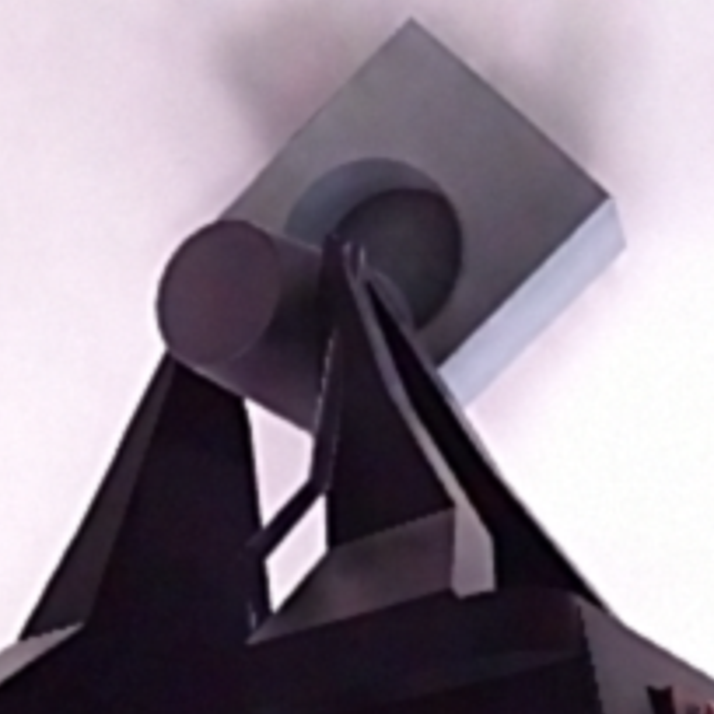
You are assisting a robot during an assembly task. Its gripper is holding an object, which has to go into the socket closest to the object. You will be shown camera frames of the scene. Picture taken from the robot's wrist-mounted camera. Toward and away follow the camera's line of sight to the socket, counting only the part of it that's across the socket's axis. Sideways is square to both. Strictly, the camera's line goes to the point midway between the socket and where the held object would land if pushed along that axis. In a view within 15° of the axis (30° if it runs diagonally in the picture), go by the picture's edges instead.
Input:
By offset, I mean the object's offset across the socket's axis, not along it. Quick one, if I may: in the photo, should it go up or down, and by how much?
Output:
Up, 17.4 mm

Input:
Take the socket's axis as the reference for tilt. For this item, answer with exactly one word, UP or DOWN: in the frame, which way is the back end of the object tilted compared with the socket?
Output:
UP

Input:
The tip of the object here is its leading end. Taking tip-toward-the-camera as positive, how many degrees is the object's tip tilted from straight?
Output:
11 degrees
